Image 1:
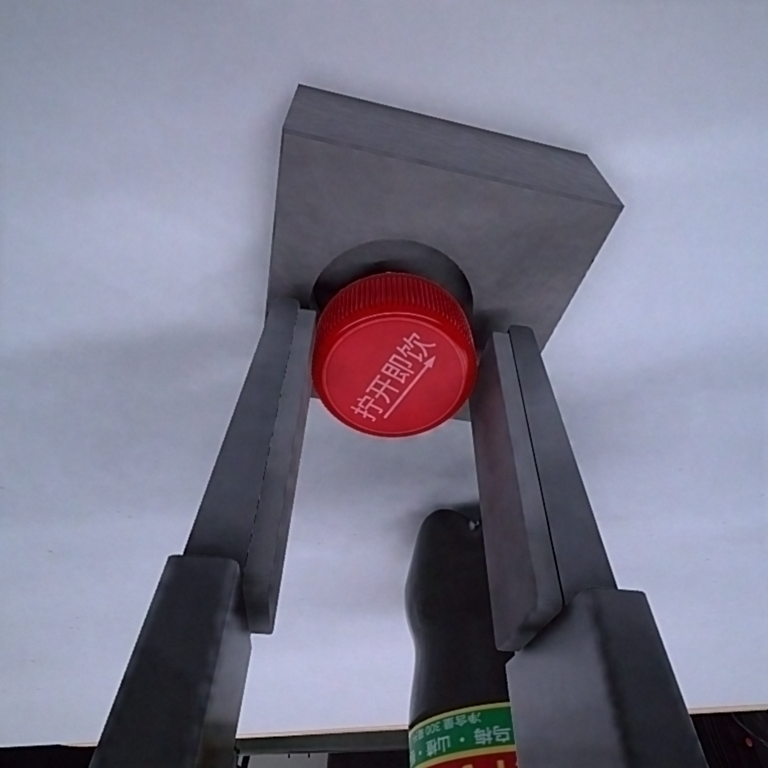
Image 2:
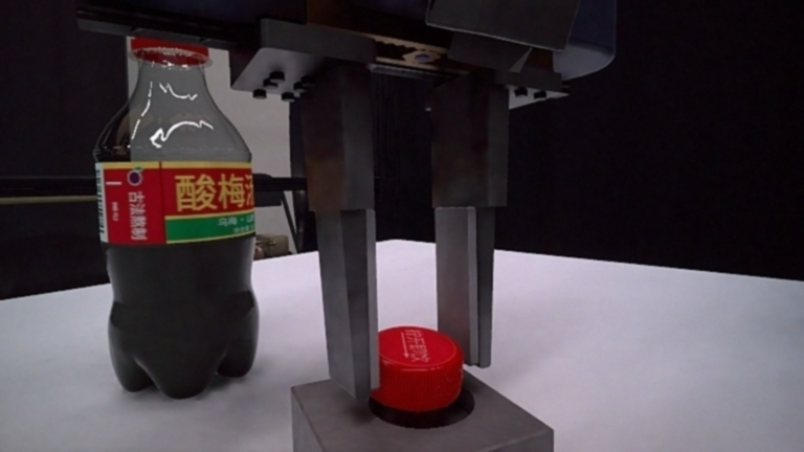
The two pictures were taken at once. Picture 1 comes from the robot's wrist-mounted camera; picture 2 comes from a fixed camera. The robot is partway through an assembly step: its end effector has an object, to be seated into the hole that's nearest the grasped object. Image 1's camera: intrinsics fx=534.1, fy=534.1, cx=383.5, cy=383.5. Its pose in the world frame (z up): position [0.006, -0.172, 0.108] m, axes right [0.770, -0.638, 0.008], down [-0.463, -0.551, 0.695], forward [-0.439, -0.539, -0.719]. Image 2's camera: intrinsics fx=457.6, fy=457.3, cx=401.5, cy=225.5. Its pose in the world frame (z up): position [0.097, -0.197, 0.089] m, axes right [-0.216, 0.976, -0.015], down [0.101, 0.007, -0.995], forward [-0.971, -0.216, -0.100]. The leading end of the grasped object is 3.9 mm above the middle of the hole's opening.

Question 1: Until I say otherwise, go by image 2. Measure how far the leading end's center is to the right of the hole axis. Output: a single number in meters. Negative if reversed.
-0.0029
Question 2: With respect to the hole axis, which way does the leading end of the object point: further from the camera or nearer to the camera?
further
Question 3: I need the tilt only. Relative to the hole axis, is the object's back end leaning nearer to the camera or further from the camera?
nearer
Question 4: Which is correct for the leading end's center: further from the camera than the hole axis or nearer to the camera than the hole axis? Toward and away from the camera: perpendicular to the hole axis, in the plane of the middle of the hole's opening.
further
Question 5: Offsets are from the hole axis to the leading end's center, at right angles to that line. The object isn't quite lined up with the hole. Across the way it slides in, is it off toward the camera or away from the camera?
away
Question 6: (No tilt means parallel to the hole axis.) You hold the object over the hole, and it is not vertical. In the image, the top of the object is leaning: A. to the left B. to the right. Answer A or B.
B
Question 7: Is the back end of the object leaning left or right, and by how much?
Right, 5°
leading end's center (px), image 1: (392, 342)
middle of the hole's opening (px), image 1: (391, 312)
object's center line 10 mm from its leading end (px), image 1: (393, 371)
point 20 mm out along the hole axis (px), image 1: (393, 384)
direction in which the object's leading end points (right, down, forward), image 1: [-0.01, -0.58, 0.81]
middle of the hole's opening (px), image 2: (421, 400)
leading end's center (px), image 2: (411, 382)
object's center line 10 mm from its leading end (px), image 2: (414, 352)
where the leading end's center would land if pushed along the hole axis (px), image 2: (411, 394)
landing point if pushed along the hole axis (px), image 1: (392, 330)
